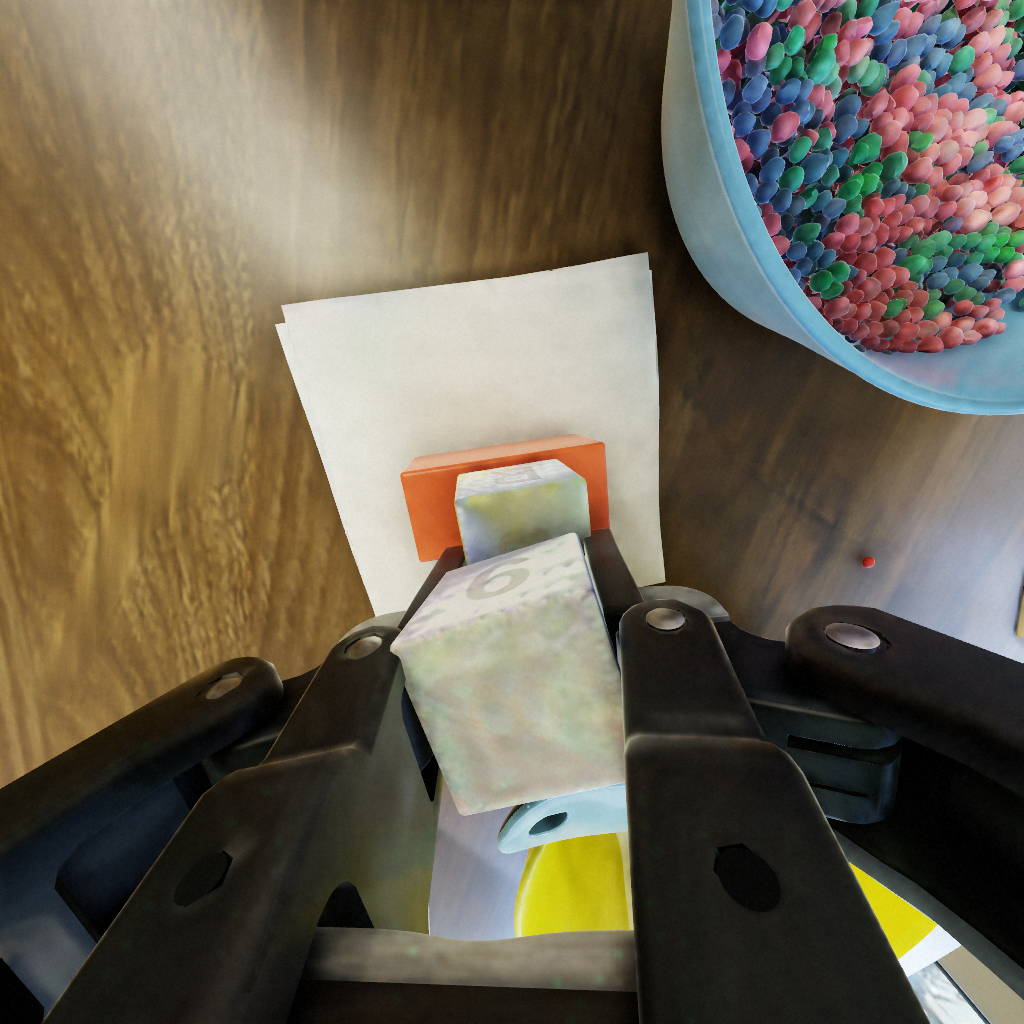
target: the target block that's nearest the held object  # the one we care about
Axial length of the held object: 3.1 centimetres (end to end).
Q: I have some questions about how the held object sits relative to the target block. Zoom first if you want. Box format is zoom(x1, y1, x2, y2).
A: zoom(270, 400, 680, 810)
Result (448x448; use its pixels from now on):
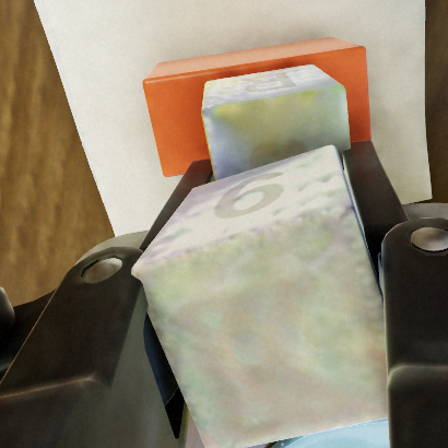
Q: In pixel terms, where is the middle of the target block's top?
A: (284, 165)
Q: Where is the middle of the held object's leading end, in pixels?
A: (284, 233)
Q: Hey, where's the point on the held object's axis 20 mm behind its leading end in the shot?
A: (279, 294)
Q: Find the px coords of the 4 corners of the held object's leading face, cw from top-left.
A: (190, 185), (334, 142), (379, 280), (240, 315)
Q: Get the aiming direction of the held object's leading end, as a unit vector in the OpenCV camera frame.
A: [0.09, -0.20, 0.98]
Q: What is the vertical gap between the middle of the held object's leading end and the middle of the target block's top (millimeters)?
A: 7.6 mm
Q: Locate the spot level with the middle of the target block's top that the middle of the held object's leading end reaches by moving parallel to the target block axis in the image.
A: (278, 214)
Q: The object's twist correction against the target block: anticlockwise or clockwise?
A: The twist correction is clockwise.
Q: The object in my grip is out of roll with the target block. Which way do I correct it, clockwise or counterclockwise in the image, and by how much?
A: Clockwise, by 11°.
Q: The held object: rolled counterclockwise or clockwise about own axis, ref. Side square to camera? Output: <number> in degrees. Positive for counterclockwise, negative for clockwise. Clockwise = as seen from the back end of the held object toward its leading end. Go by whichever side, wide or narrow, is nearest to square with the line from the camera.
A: +23
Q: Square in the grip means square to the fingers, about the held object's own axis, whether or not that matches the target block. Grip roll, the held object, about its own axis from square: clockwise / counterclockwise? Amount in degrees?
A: Counterclockwise, 10°
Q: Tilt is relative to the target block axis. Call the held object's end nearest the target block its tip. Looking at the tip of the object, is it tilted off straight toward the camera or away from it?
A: Away
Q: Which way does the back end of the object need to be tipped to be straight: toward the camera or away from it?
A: The back end needs to be tipped away from the camera.
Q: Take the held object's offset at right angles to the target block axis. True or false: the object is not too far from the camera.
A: False
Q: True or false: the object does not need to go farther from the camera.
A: True
